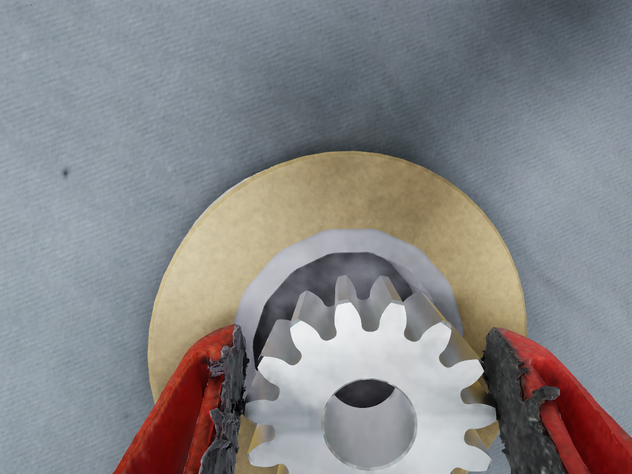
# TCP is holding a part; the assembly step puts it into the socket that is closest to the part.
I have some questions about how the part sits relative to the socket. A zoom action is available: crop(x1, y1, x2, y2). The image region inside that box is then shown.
crop(140, 94, 520, 474)
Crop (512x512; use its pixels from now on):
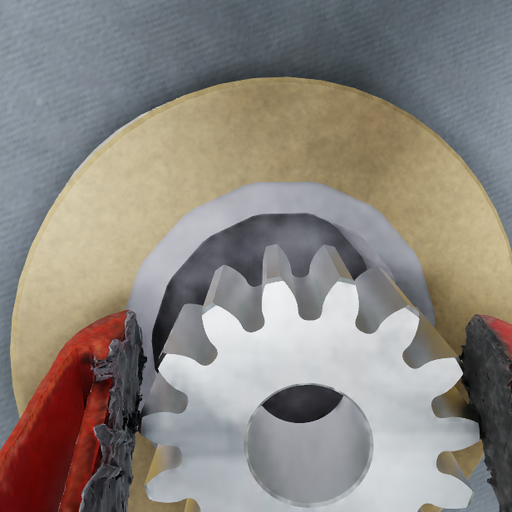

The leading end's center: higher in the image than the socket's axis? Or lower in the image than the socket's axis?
lower

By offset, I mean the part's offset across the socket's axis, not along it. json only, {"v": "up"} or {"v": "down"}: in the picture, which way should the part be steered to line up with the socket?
{"v": "up"}

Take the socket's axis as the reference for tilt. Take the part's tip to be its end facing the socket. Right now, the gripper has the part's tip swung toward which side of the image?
Right

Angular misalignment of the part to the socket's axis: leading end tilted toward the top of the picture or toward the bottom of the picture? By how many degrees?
up, 0.4 degrees

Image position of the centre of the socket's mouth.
[283, 342]

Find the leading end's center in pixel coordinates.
[299, 375]

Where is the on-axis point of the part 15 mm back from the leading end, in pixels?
[304, 412]

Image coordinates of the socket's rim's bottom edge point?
[282, 469]

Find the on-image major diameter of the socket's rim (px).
263 px

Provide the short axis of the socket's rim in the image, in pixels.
246 px

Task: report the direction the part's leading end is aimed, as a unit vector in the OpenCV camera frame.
[0.04, -0.09, 1.00]

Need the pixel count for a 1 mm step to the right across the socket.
5.9

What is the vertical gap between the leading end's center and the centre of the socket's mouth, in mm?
5.5 mm

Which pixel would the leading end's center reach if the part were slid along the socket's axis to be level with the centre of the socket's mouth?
[290, 364]

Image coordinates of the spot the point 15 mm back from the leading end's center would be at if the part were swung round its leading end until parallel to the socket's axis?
[328, 411]
